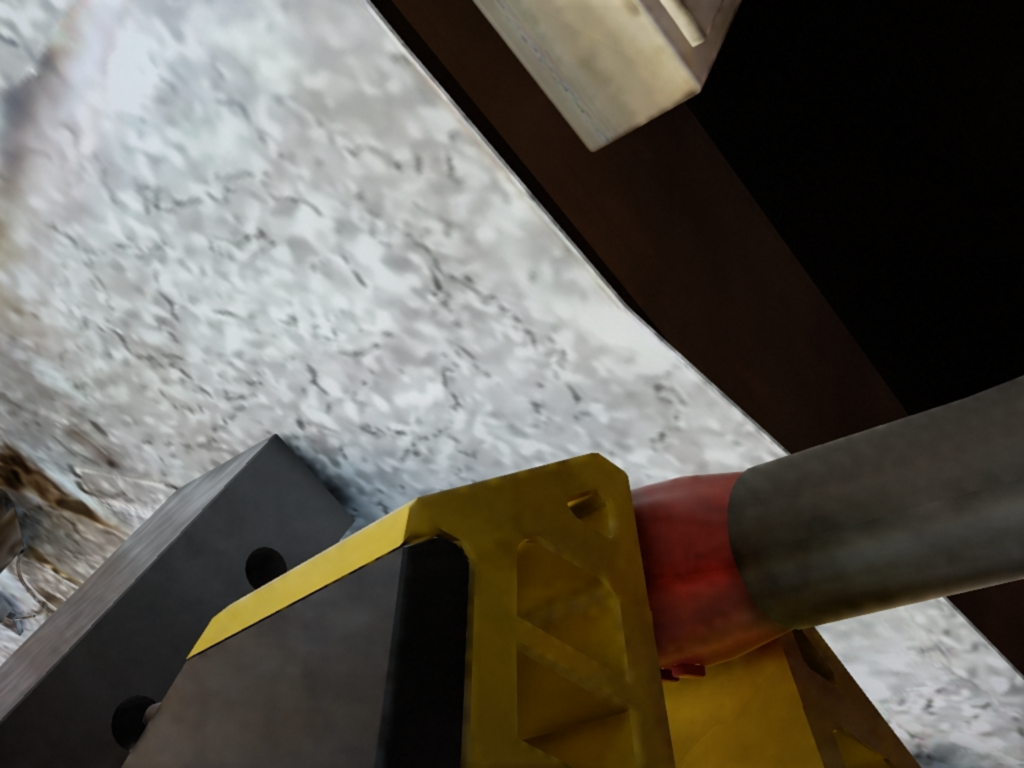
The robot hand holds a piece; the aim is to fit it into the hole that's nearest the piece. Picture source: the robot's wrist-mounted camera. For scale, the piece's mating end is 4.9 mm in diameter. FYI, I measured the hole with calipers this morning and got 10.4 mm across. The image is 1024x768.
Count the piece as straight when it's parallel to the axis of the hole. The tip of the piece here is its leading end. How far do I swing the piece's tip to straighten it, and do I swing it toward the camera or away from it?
2.4°, toward the camera

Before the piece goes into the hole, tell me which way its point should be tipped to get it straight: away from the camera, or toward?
Toward

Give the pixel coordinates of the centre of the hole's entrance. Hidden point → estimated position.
(138, 723)

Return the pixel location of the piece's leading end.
(142, 721)

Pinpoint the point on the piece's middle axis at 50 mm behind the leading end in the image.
(265, 687)

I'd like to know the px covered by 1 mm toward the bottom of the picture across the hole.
5.3

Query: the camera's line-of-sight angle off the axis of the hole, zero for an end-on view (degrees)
24.3°

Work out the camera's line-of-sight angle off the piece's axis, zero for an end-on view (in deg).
22.1°

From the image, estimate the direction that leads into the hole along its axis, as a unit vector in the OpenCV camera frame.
[-0.67, 0.33, 0.67]

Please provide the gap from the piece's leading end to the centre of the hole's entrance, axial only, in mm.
2.3 mm

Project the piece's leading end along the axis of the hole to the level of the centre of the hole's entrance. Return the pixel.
(137, 722)
